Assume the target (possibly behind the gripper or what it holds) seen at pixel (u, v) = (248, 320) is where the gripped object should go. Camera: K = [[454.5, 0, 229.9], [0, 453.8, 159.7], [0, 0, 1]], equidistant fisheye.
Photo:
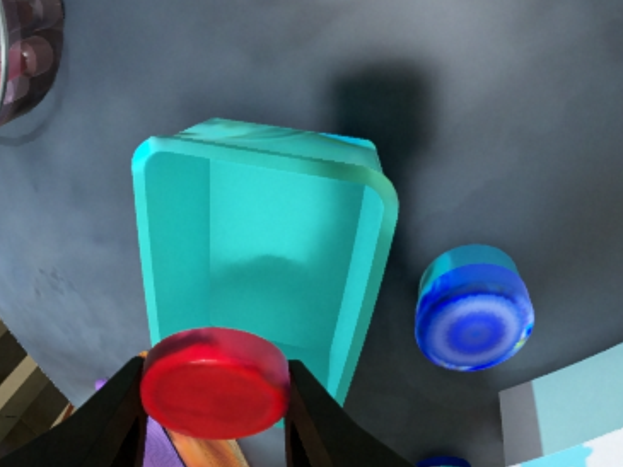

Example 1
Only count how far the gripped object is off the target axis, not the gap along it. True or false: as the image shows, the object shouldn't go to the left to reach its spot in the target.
True

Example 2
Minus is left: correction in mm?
1.9 mm

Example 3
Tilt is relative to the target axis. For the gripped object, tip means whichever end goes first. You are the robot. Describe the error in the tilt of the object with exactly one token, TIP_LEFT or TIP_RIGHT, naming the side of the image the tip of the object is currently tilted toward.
TIP_LEFT

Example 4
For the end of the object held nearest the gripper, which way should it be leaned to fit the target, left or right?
left

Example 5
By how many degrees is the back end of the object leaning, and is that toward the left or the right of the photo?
18°, toward the right.

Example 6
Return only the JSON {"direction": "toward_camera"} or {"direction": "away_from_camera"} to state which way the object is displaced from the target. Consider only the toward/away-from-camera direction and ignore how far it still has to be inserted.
{"direction": "toward_camera"}
